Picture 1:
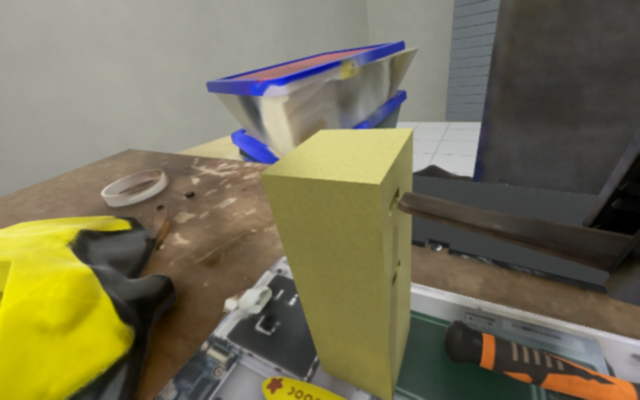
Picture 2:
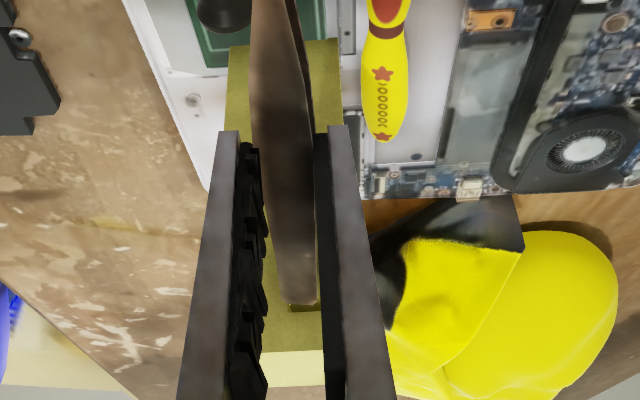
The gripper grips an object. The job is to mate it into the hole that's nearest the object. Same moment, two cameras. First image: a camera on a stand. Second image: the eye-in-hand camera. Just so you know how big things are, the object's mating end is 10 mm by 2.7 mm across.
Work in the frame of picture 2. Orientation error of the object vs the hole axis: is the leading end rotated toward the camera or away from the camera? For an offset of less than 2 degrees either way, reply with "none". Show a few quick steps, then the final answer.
If it were straight, the object would be seen about 22° from end-on
It's seen about 28° from end-on
Its back end leans 28 - 22 = 6° away from the camera, so its leading end points toward the camera
So: toward

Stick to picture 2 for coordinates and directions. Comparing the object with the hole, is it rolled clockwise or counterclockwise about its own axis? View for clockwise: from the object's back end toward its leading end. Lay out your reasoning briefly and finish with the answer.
Across its leading end, its midline runs from [283, 299] to [315, 302]
Matched to the hole, that would run from [283, 301] to [316, 300]
So it's rolled about 7° clockwise
So: clockwise

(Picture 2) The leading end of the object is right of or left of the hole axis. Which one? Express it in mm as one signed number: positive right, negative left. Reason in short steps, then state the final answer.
Leading end at [299, 301], hole at [307, 304]
Gap along the axis ≈ 1.5 mm
Pushed straight in, it lands at [300, 303]
Its miss has a component of 7.3 px left
Scale that way ≈ 3.58 px/mm
Offset = 7.3 / 3.58 = 2.0 mm
So: -2.0

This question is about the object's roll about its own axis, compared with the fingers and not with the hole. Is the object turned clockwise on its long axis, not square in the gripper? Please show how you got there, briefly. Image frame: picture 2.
Across its leading end, its midline runs from [283, 299] to [315, 302]
Square in the fingers, that would run from [283, 301] to [315, 300]
So it's rolled about 8° clockwise
So: yes

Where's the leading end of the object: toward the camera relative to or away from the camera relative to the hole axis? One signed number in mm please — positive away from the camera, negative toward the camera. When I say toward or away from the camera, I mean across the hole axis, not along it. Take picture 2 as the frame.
+1.0

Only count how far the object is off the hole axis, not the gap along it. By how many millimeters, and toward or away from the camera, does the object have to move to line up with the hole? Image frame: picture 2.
1.0 mm toward the camera.

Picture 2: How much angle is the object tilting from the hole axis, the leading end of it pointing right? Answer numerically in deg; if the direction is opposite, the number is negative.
-4

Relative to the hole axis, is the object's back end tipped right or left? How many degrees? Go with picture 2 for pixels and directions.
right, 4 degrees
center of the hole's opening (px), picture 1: [394, 201]
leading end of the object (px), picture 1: [401, 199]
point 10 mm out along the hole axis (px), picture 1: [430, 205]
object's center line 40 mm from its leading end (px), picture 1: [571, 240]
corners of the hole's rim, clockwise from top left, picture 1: [398, 186], [399, 197], [389, 218], [389, 206]
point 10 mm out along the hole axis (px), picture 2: [305, 290]
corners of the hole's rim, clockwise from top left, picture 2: [287, 298], [328, 296], [328, 310], [287, 312]
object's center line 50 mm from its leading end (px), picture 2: [289, 187]
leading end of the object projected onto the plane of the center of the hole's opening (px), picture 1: [396, 199]
